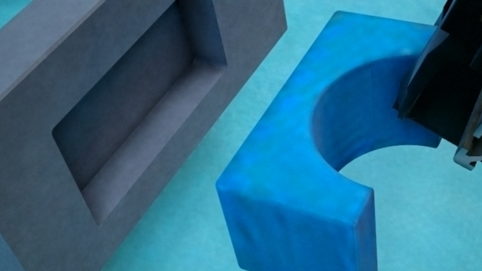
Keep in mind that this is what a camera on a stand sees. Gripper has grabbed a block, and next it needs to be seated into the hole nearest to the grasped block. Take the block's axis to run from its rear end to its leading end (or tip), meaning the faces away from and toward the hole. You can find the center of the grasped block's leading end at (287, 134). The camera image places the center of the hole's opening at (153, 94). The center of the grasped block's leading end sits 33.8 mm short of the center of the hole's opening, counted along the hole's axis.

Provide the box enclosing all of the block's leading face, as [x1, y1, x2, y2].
[211, 7, 343, 269]

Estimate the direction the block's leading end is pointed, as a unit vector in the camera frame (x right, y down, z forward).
[-0.87, -0.26, 0.42]

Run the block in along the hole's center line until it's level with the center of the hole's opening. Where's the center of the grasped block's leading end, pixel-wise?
(167, 103)

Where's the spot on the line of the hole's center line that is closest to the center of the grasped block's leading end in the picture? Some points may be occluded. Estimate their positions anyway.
(276, 125)

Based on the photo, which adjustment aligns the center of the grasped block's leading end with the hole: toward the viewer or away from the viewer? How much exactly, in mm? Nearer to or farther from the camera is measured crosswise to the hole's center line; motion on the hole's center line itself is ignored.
7.1 mm toward

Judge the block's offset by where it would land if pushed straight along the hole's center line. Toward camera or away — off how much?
7.1 mm away from the camera.

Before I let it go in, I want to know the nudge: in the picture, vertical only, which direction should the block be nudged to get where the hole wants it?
Up

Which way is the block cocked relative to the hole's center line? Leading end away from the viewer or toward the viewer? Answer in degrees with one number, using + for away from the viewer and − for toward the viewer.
-1

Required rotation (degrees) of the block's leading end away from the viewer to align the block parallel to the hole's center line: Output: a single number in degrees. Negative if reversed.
1
